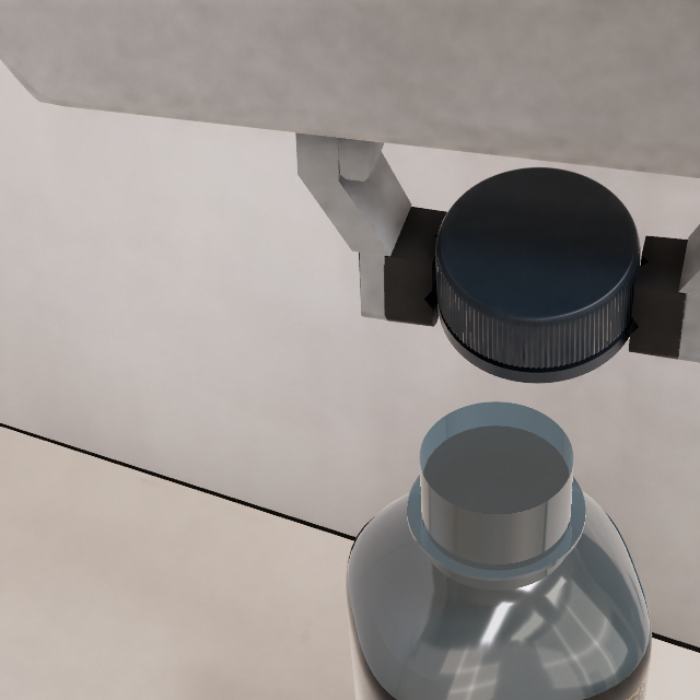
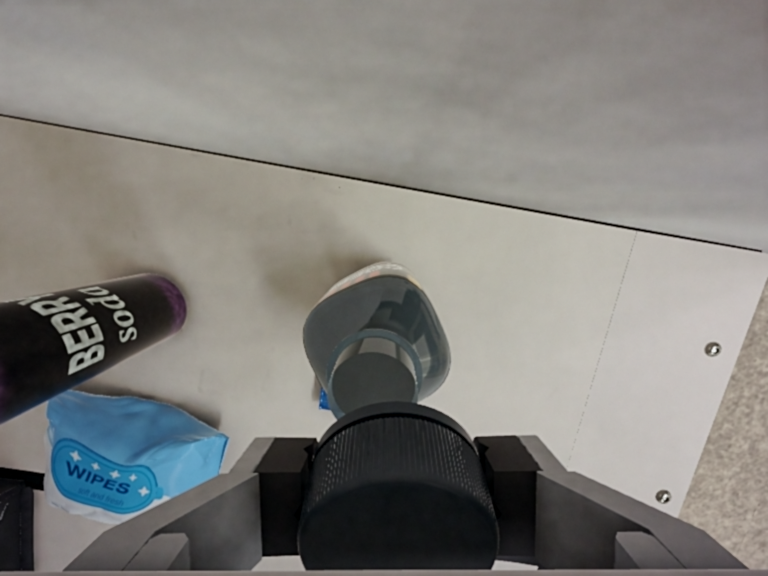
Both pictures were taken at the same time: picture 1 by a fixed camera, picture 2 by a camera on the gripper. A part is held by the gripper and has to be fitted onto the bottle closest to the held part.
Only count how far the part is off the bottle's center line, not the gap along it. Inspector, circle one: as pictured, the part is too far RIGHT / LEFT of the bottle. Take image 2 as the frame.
Right
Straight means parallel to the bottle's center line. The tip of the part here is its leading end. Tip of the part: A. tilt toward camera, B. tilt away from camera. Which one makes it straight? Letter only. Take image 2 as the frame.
B
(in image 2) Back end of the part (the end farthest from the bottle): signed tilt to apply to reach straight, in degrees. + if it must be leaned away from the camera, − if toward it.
-10°
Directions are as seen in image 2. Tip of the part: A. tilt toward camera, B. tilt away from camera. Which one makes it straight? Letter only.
B
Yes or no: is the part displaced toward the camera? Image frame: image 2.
Yes
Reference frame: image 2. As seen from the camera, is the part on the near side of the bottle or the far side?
near
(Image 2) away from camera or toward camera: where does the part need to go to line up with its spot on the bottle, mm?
away from camera, 3.5 mm
